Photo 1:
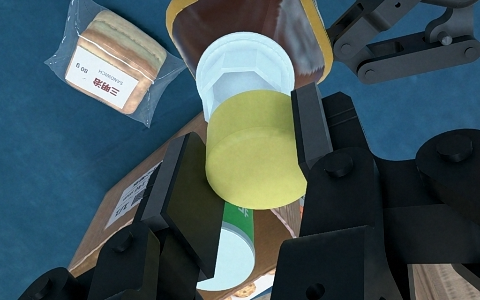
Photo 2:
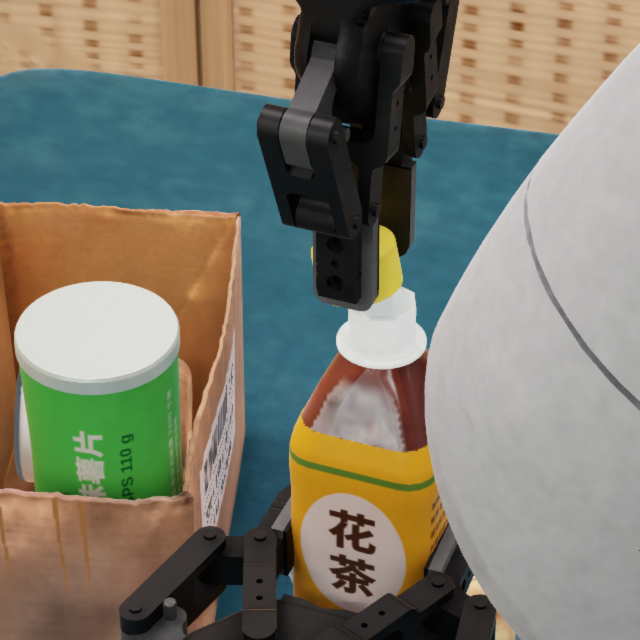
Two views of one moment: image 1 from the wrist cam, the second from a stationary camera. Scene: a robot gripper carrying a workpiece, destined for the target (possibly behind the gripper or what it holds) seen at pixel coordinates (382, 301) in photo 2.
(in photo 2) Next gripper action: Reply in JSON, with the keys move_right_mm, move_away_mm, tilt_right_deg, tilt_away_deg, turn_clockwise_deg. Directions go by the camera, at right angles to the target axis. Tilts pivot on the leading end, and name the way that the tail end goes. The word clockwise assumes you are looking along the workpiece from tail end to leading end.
{"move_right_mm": 7.9, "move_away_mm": -0.1, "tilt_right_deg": 9, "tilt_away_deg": -4, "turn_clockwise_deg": 0}
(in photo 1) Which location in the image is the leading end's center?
[259, 132]
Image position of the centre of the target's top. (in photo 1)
[242, 104]
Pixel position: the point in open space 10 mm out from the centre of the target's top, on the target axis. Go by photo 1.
[240, 120]
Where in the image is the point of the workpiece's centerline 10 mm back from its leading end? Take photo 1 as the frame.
[261, 155]
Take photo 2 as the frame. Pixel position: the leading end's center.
[360, 284]
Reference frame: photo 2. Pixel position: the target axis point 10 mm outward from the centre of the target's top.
[382, 278]
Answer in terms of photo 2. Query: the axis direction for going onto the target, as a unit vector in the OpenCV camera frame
[0.00, 0.81, 0.58]
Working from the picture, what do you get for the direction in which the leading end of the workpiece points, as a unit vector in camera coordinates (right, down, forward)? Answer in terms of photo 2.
[0.16, 0.84, 0.51]
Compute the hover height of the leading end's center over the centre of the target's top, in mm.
7
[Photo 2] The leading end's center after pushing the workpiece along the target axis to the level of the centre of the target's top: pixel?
[360, 300]
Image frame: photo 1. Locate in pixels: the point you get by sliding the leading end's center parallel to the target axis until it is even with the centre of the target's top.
[260, 121]
